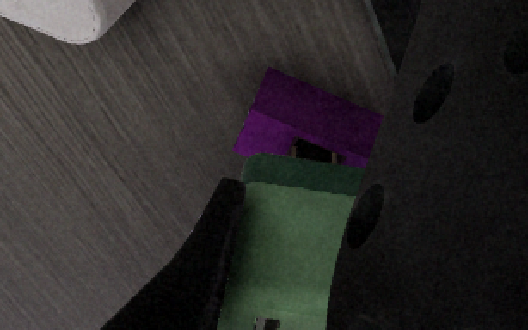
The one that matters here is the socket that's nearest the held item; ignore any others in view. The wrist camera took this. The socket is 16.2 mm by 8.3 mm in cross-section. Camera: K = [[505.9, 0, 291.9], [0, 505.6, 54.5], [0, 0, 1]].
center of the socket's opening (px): [315, 155]
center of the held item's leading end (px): [312, 155]
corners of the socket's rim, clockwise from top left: [298, 137], [342, 156], [332, 173], [289, 154]
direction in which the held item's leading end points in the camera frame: [0.06, -0.48, 0.87]
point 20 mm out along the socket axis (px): [306, 199]
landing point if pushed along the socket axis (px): [315, 142]
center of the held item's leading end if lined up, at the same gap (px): [313, 169]
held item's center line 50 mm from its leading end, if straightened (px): [282, 294]

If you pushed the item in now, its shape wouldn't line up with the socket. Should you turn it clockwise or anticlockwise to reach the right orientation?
Turn it clockwise.

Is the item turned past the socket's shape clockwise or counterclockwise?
counterclockwise

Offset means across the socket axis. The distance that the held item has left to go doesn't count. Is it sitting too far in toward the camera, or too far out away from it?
Too far in toward the camera

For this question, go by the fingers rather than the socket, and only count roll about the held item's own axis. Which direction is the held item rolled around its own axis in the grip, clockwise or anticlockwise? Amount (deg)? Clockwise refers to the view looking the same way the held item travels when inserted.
anticlockwise, 12°

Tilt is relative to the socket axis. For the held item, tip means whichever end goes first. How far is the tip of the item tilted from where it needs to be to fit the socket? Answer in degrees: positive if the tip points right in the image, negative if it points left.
-7°

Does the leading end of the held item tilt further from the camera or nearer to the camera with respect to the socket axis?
further
